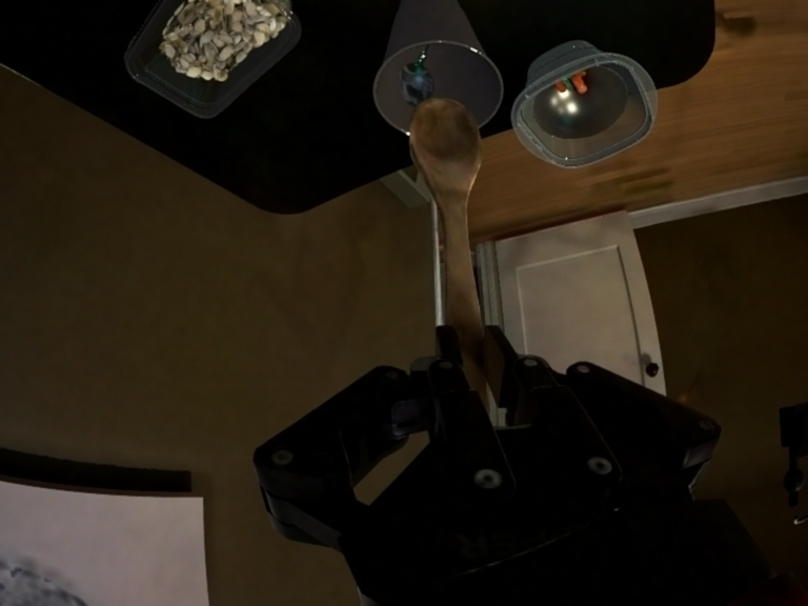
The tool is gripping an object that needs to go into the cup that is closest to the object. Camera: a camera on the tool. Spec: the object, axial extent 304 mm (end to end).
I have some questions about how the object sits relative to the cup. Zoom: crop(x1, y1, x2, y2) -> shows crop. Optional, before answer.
crop(290, 0, 530, 240)
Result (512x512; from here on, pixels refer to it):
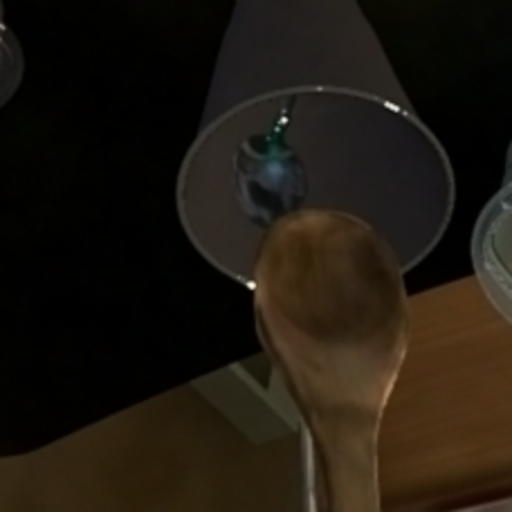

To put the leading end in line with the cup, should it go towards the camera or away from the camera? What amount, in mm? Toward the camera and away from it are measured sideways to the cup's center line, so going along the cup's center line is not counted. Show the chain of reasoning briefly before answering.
Leading end at [321, 216], cup at [316, 204]
Gap along the axis ≈ 12.3 mm
Pushed straight in, it lands at [318, 194]
Its miss has a component of 9.6 px towards the camera
Scale that way ≈ 2.17 px/mm
Offset = 9.6 / 2.17 = 4.4 mm
=> away, 4.4 mm

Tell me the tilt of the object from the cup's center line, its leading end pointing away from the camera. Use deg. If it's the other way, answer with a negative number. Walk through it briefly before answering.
If it were straight, the object would be seen about 39° from end-on
It's seen about 37° from end-on
Its rear end leans 39 - 37 = 2° towards the camera, so its leading end points away from the camera
=> +2
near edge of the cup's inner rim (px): [304, 93]
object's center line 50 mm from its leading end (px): [333, 315]
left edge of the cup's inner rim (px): [183, 218]
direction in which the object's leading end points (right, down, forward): [-0.01, -0.93, 0.38]
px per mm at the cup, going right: 2.9
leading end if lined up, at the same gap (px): [319, 225]
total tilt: 2 degrees
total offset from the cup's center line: 4.5 mm
